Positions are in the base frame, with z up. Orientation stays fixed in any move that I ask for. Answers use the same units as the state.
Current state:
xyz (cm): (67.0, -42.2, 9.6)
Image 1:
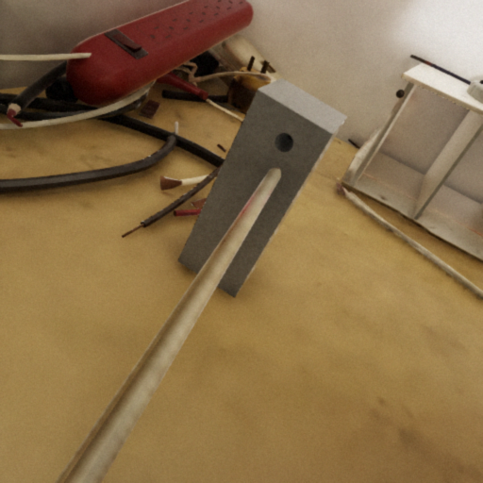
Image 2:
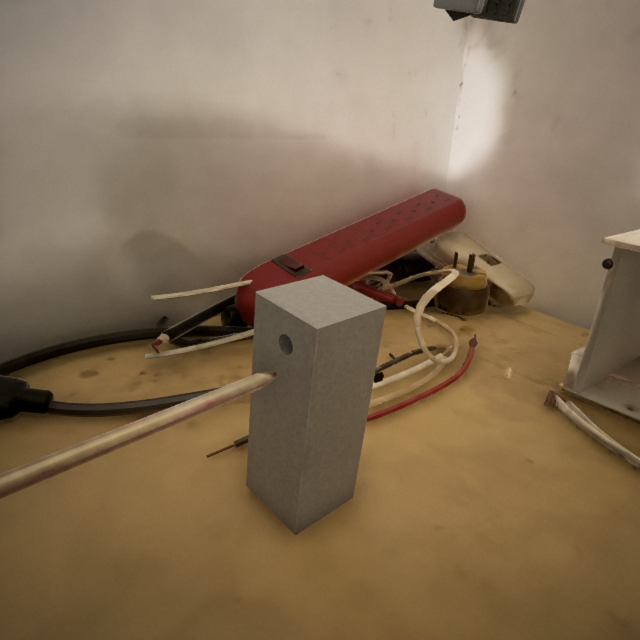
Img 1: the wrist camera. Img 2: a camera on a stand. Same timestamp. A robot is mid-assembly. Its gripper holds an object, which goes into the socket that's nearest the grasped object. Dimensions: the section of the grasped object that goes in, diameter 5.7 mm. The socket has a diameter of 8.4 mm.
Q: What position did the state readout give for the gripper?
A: (67.0, -42.2, 9.6)
